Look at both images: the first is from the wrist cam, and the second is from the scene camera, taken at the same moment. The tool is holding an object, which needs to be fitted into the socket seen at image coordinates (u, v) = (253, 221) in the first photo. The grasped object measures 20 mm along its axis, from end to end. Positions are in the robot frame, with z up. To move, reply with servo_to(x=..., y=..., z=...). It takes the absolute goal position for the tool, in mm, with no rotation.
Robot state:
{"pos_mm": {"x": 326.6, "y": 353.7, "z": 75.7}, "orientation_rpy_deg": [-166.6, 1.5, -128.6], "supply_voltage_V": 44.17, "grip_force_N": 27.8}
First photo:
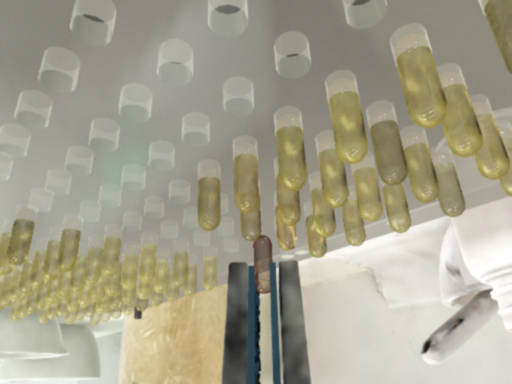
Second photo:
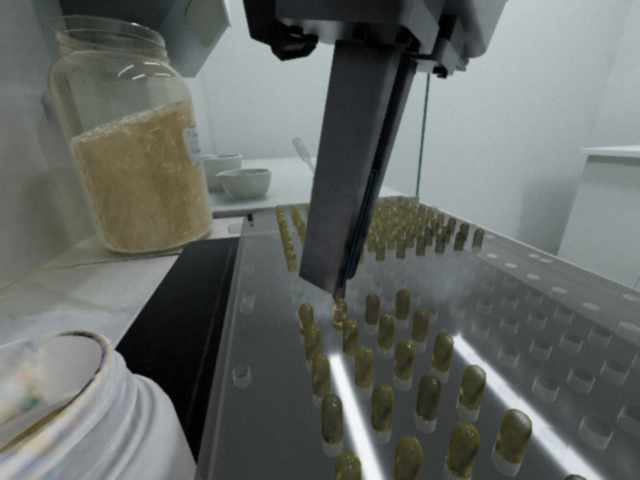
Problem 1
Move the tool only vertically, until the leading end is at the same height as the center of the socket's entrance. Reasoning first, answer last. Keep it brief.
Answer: Now at {"x": 326.6, "y": 353.7, "z": 75.7}
Move by {"x": 0.0, "y": 0.0, "z": -7.5}
x: 326.6 + 0.0 = 326.6
y: 353.7 + 0.0 = 353.7
z: 75.7 - 7.5 = 68.2
Final answer: servo_to(x=326.6, y=353.7, z=68.2)
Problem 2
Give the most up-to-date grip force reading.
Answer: 27.8 N
